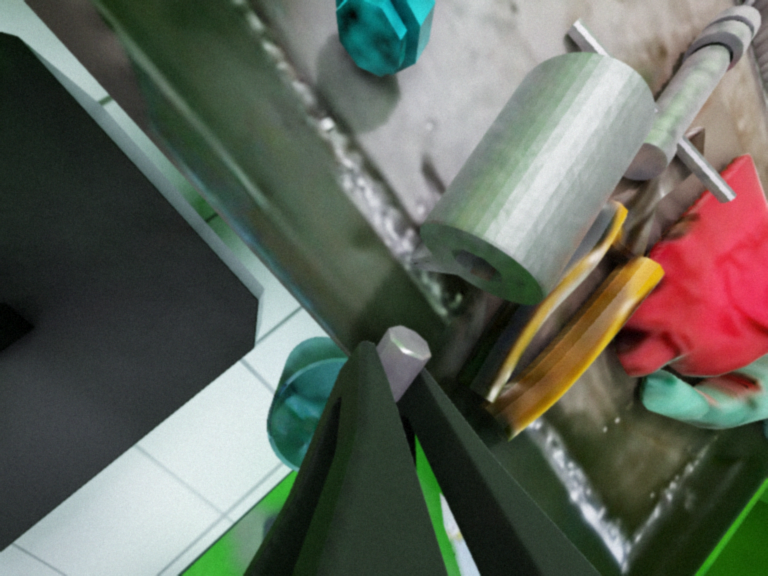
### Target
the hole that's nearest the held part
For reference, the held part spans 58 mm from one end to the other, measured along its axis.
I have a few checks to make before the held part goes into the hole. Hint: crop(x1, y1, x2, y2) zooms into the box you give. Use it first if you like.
crop(330, 230, 550, 450)
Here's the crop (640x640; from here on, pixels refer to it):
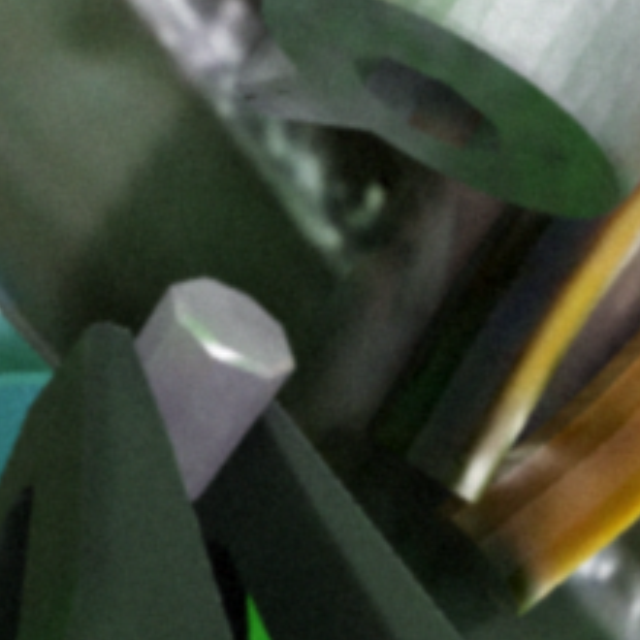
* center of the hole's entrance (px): (425, 105)
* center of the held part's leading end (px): (236, 319)
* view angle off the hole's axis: 72 degrees
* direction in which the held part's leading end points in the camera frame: [0.48, -0.80, -0.35]
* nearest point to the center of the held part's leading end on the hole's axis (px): (268, 342)
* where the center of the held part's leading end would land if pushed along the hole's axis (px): (394, 84)
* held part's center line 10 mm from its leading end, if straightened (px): (169, 420)

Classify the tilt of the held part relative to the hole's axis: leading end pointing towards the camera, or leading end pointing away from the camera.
towards

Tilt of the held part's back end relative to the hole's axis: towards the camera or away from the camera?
away

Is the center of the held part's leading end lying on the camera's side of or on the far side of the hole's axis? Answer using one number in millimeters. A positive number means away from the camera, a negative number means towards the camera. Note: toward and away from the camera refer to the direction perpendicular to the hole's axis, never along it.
-0.6

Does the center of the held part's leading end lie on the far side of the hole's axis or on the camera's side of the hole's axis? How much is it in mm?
0.6 mm to the camera's side
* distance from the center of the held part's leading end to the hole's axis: 3.3 mm
